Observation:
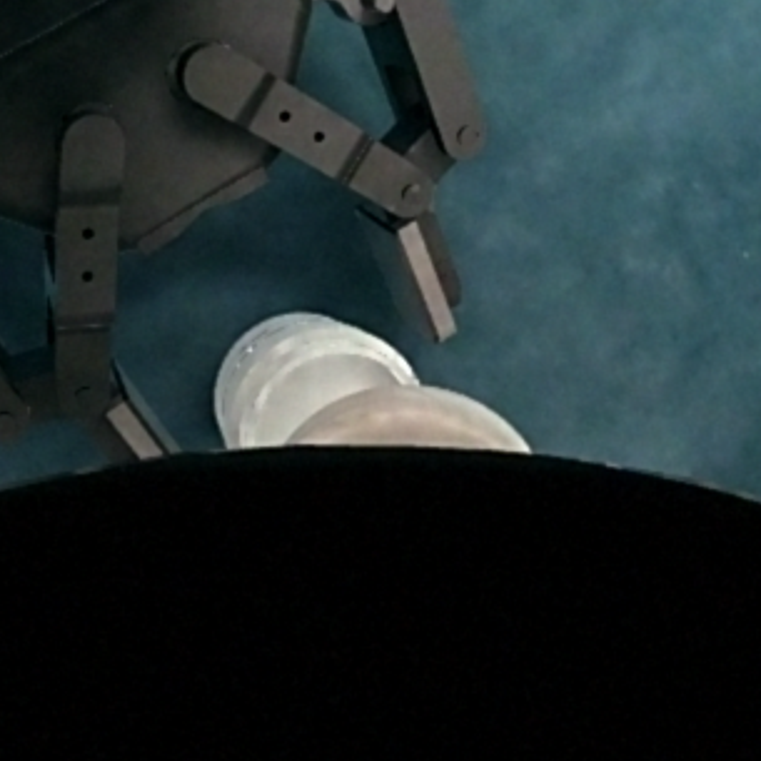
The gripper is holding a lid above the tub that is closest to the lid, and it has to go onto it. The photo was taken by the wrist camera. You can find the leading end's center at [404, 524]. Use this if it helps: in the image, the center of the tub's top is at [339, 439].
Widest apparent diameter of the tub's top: 191 px
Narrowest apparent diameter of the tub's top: 175 px
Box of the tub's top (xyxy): [245, 345, 428, 528]
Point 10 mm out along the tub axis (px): [351, 451]
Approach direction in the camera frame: [-0.31, -0.25, 0.92]
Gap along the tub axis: 39.7 mm
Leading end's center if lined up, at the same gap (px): [393, 494]
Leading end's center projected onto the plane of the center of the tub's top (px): [349, 465]
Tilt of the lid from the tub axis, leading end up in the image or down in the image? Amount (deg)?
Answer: Up, 4 degrees
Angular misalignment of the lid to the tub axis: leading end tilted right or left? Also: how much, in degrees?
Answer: Right, 19 degrees
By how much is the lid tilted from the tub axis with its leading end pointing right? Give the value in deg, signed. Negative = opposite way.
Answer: 19
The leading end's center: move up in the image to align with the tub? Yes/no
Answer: Yes
